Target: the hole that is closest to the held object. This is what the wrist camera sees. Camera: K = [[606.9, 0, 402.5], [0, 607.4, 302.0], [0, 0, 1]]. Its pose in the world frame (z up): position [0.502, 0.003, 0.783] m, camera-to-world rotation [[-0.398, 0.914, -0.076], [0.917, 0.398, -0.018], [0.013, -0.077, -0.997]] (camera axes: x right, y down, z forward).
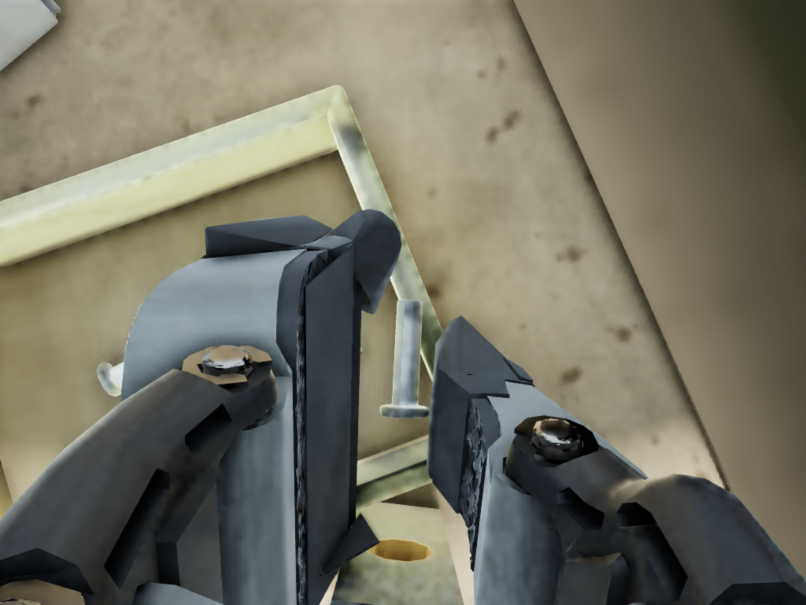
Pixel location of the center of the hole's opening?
(399, 549)
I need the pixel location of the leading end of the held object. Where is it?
(404, 415)
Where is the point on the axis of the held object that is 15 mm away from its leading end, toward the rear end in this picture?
(408, 338)
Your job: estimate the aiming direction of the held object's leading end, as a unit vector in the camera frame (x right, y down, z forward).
[-0.05, 1.00, -0.07]
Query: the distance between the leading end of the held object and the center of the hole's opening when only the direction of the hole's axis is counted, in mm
25 mm
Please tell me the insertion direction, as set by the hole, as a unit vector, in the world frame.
[0.96, 0.29, 0.00]
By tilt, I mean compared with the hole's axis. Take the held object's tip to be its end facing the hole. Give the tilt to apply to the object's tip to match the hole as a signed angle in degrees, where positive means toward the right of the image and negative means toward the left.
-4°
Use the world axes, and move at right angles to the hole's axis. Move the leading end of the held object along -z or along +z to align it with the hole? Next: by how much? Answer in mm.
-z, 1 mm
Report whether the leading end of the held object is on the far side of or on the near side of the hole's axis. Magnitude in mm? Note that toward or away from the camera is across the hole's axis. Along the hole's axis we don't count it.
near side, 1 mm
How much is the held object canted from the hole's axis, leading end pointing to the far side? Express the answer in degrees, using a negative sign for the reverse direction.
0
